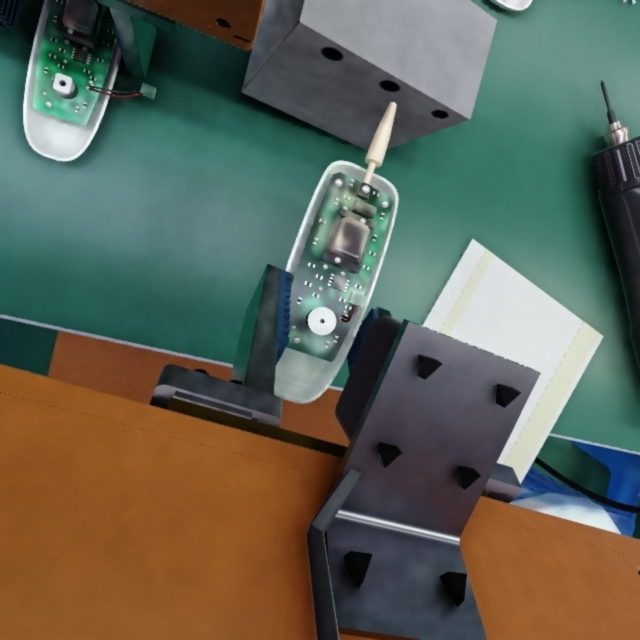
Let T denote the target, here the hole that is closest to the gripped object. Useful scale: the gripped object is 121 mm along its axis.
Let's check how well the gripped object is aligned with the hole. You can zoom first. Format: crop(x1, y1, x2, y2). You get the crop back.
crop(330, 50, 470, 190)
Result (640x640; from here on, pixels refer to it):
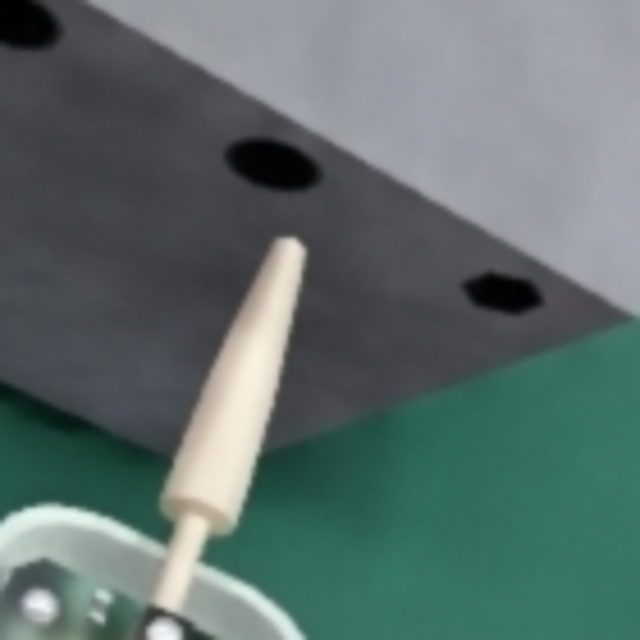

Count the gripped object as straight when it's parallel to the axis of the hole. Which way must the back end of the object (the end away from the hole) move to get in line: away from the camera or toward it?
Away from the camera

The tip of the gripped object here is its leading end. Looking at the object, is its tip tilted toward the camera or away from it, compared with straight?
away

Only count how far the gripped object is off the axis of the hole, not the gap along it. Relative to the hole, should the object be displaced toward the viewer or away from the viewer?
Away from the viewer

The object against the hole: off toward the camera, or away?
toward the camera

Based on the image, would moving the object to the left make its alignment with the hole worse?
No

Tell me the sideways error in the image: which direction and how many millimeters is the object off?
Right, 3 mm

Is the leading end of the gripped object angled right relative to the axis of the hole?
yes

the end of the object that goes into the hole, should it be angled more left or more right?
left

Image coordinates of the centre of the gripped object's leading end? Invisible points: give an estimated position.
(289, 247)

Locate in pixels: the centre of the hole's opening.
(273, 165)

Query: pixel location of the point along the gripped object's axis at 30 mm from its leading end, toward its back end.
(175, 577)

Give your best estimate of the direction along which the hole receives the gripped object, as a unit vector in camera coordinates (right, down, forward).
[0.25, -0.97, -0.04]

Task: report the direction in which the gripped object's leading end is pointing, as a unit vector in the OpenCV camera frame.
[0.33, -0.94, 0.04]

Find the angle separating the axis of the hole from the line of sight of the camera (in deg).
63.2 degrees

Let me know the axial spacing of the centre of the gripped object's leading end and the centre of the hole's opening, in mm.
9 mm

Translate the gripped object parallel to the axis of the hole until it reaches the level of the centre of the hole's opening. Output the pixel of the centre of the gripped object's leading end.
(317, 141)
